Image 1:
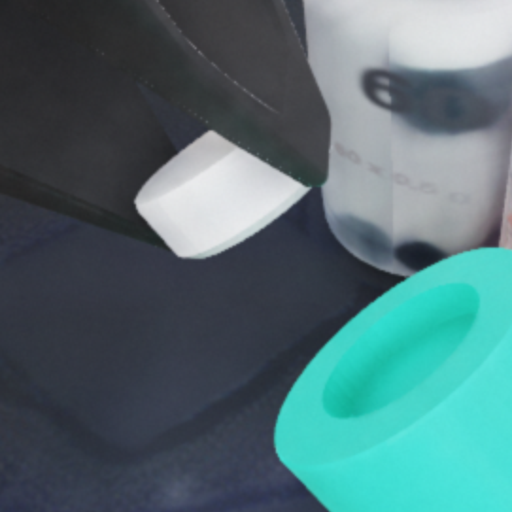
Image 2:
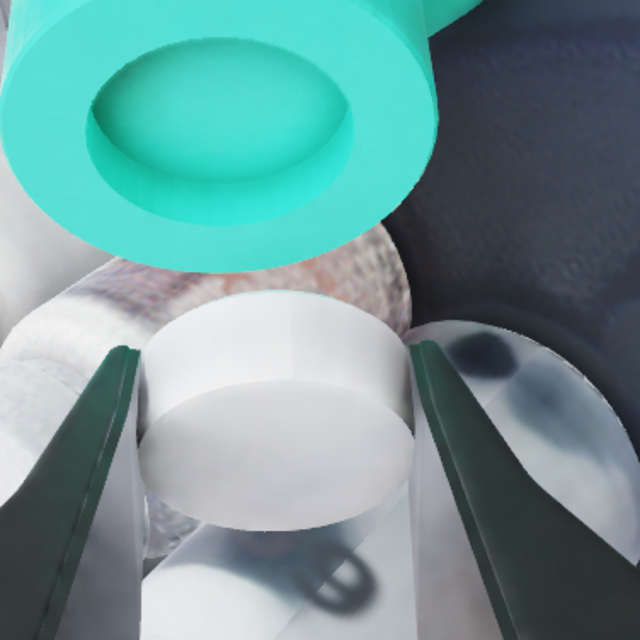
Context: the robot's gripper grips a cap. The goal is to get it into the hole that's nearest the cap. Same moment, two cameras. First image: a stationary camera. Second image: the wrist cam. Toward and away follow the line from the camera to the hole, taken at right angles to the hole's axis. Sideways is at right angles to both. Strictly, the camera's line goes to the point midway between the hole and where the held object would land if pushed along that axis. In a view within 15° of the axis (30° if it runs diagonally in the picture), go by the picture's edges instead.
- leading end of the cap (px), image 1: (261, 205)
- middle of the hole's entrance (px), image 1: (400, 346)
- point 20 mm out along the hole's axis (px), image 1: (321, 251)
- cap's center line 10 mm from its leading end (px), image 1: (217, 150)
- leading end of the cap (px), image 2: (274, 366)
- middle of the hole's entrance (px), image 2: (221, 137)
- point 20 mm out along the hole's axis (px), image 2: (223, 278)
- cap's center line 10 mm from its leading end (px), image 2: (276, 453)
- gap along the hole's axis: 29.9 mm
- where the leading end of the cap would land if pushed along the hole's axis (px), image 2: (264, 146)
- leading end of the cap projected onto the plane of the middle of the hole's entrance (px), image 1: (381, 348)
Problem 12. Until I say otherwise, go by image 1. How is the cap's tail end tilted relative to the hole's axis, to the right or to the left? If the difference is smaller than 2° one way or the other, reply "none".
none
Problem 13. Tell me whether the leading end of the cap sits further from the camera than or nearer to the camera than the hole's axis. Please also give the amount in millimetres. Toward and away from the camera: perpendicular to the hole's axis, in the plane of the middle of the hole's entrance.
further, 4.4 mm
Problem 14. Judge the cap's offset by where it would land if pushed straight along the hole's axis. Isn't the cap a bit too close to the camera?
No
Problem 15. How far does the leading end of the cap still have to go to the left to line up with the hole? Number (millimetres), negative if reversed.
-2.5
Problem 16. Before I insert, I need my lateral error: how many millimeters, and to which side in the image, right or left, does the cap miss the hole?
2.5 mm, left
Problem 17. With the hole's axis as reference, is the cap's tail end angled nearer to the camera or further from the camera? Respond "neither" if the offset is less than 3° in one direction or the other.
neither
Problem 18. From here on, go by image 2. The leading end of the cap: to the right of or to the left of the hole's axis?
right
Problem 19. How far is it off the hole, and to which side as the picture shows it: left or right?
4.8 mm to the right
